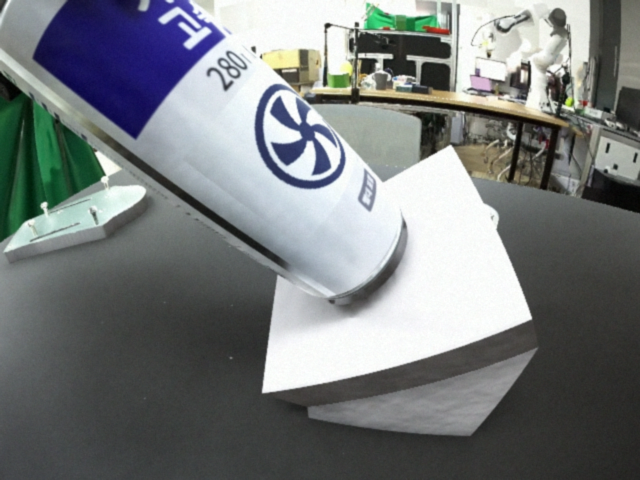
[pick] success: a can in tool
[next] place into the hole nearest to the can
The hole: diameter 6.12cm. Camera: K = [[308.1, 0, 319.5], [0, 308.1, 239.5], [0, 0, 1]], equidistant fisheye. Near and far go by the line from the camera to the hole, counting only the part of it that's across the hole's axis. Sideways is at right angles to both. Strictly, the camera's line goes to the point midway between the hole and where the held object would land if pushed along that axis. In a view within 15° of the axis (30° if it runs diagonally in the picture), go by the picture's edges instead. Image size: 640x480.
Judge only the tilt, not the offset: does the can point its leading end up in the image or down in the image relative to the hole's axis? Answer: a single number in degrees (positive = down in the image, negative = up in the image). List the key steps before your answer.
Leading end at [349, 243]
50 mm back along its center line: [271, 177]
If it were straight, that would be at [274, 173]
The difference has a component of 4.9 px down in the image
At about 2.57 px/mm, that's 4.9 / 2.57 = 1.9 mm
Its back end leans asin(1.9 / 50) = 2° that way, so its leading end points up in the image
Answer: -2

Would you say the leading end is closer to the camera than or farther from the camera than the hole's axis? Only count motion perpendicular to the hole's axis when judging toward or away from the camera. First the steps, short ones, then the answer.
Leading end at [349, 243], hole at [355, 251]
Gap along the axis ≈ 14.3 mm
Pushed straight in, it lands at [366, 258]
Its miss has a component of 12.9 px closer to the camera
Scale that way ≈ 1.27 px/mm
Offset = 12.9 / 1.27 = 10.2 mm
Answer: Closer
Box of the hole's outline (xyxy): [311, 204, 407, 304]
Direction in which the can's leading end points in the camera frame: [0.66, 0.52, 0.54]
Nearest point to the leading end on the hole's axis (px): [339, 236]
